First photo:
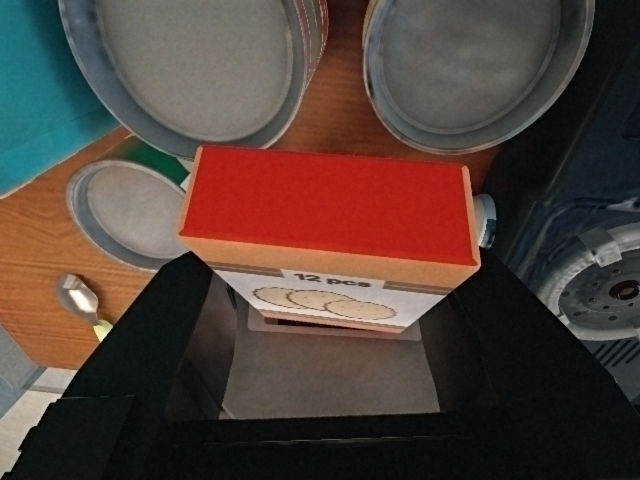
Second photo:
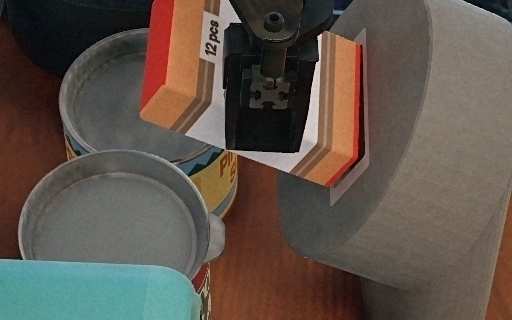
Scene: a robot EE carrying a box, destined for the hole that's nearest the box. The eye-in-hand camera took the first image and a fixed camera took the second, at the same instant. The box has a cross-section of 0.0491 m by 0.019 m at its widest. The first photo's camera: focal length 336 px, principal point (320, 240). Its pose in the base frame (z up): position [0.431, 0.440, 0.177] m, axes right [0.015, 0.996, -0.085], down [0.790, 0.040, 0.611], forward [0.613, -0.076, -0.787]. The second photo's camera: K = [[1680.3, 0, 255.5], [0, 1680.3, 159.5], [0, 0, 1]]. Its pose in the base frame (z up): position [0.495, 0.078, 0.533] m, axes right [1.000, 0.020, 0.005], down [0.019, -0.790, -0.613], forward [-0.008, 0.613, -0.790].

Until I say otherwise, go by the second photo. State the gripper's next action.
Turn the box 4° counterclockwise, as seen from its rear end. Then guide it straight in.
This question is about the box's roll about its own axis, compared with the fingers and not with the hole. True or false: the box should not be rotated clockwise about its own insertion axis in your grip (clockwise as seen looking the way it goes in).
True
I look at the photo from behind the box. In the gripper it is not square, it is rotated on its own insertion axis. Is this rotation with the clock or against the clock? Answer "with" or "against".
with
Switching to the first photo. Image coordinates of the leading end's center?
(332, 298)
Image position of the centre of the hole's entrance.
(332, 300)
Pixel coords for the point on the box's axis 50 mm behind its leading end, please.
(328, 246)
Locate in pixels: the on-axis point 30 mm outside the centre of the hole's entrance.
(330, 274)
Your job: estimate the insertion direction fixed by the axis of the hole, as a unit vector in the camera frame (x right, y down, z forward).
[0.05, 0.40, 0.92]
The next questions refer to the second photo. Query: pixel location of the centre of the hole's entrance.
(348, 115)
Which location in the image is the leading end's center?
(345, 115)
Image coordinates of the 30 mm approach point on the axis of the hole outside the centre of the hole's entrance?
(270, 86)
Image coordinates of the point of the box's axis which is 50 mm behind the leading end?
(215, 65)
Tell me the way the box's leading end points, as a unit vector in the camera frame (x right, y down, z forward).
[0.87, 0.32, 0.38]
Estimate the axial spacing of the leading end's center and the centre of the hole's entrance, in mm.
0.7 mm
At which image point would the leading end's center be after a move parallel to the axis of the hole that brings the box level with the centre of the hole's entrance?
(347, 116)
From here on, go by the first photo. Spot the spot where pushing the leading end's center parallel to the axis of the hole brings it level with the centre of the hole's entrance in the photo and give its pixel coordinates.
(332, 299)
